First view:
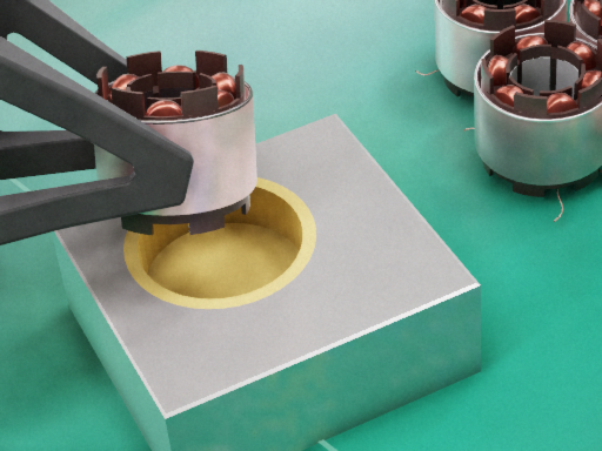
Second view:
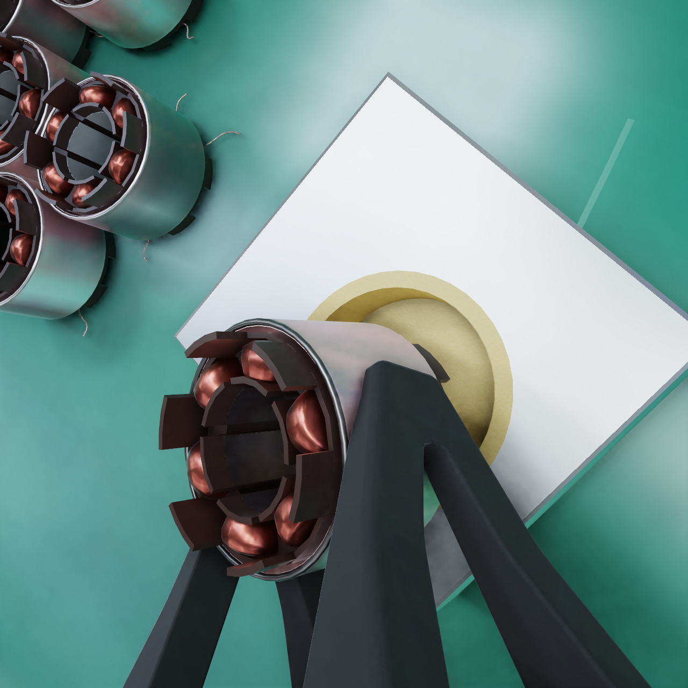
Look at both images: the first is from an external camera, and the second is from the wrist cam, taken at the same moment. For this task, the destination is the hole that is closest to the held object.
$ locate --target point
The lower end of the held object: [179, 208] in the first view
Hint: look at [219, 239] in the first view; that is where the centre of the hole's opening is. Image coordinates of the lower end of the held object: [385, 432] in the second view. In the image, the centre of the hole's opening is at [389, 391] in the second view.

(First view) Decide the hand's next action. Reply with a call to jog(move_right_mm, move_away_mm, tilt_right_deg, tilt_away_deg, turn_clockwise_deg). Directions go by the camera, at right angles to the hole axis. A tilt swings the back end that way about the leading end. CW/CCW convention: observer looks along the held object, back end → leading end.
jog(10.2, 0.0, -5, -20, 0)
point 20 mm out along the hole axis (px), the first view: [212, 188]
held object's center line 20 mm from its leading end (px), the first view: [174, 142]
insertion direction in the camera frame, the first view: [0.07, 0.72, 0.68]
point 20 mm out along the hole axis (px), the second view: [354, 387]
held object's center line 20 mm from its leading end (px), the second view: [314, 440]
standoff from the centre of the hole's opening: 14.5 mm
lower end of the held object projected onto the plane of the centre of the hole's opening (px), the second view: [408, 431]
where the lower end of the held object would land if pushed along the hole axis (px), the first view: [185, 244]
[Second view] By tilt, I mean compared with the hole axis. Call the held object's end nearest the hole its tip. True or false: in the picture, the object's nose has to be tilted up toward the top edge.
False
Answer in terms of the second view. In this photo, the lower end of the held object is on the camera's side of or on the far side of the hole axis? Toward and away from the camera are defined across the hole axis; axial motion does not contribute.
camera's side
